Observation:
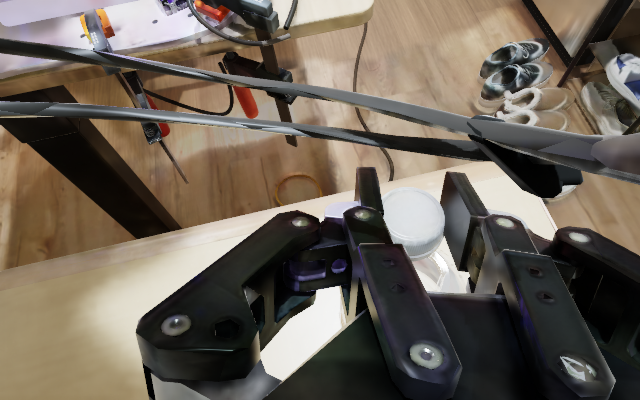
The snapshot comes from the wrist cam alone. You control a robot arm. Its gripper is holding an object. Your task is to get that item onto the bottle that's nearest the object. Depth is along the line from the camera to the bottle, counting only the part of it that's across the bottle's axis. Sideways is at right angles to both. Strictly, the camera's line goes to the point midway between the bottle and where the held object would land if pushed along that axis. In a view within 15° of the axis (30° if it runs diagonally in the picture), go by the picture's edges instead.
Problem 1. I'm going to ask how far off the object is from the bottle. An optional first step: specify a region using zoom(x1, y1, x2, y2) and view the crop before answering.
zoom(280, 130, 470, 320)
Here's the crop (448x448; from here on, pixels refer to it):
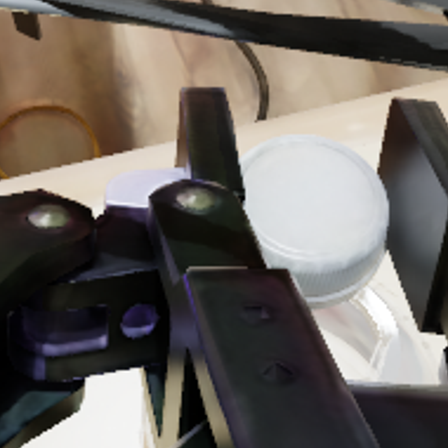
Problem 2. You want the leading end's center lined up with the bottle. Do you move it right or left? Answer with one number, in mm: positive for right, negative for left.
9.1
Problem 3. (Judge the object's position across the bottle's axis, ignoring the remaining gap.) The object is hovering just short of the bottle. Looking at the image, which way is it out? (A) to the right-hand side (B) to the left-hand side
B
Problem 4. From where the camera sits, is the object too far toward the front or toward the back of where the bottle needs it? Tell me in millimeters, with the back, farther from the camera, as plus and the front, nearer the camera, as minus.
+9.9 mm
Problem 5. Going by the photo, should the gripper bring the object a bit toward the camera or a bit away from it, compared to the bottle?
A bit toward the camera, 9.9 mm.
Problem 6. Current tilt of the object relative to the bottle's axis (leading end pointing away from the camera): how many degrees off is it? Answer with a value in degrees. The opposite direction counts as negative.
-8
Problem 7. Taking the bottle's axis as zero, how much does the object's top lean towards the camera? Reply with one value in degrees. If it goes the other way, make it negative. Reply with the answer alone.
-8
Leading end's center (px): (294, 232)
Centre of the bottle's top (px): (319, 329)
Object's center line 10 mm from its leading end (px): (305, 201)
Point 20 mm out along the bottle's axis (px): (336, 289)
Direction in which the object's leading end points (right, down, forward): [-0.01, 0.56, 0.83]
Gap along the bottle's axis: 13.4 mm
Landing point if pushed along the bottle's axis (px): (286, 262)
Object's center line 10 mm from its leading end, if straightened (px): (301, 207)
